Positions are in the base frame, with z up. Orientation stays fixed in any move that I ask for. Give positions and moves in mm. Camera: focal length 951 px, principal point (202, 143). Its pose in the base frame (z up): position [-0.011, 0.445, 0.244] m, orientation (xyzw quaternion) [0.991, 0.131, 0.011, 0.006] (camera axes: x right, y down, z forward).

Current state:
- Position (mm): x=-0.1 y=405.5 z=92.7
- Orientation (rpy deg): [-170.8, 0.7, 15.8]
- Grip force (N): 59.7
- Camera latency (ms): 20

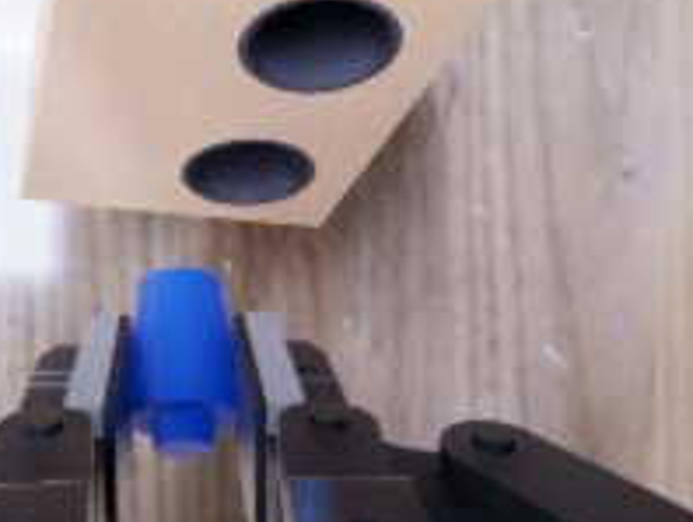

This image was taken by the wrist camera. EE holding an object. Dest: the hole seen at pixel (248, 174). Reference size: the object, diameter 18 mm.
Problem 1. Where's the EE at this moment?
x=-0.1 y=405.5 z=92.7
